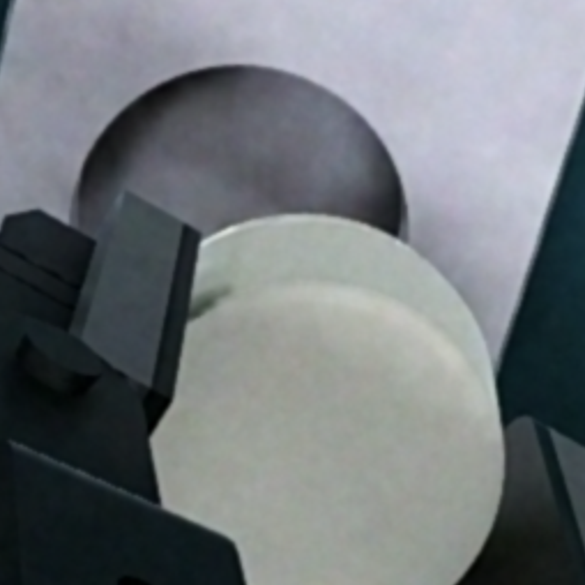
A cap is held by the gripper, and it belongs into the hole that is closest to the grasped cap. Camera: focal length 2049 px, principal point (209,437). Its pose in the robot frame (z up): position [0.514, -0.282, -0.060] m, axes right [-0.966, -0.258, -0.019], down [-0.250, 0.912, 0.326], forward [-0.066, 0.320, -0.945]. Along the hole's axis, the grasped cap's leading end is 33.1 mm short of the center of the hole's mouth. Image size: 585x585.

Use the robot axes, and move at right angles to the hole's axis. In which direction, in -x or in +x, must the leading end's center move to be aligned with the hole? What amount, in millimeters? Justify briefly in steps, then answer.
Move right ≈ -5.4 mm, along [-0.97, -0.26, 0.00]
Move down in the image ≈ -4.9 mm, along [-0.26, 0.97, 0.00]
x: -5.4 × -0.97 + -4.9 × -0.26 = 6.5 mm
=> +x, 6.5 mm

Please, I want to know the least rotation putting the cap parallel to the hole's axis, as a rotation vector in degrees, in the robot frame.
[3, 0, 0]

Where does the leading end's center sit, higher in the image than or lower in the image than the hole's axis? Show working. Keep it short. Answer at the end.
Leading end at (300,386), hole at (238,235)
Gap along the axis ≈ 33.1 mm
Pushed straight in, it lands at (292,284)
Its miss has a component of 49.0 px down in the image
Scale that way ≈ 9.94 px/mm
Offset = 49.0 / 9.94 = 4.9 mm
=> lower

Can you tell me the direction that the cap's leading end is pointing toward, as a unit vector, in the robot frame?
[0.01, -0.05, -1.00]

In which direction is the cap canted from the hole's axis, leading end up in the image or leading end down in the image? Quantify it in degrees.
up, 3°
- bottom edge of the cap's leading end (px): (297,550)
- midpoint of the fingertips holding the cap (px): (295,452)
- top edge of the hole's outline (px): (239,64)
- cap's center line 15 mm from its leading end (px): (303,456)
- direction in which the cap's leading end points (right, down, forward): [0.03, -0.38, 0.93]
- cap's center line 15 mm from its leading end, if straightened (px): (305,446)
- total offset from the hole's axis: 7.3 mm
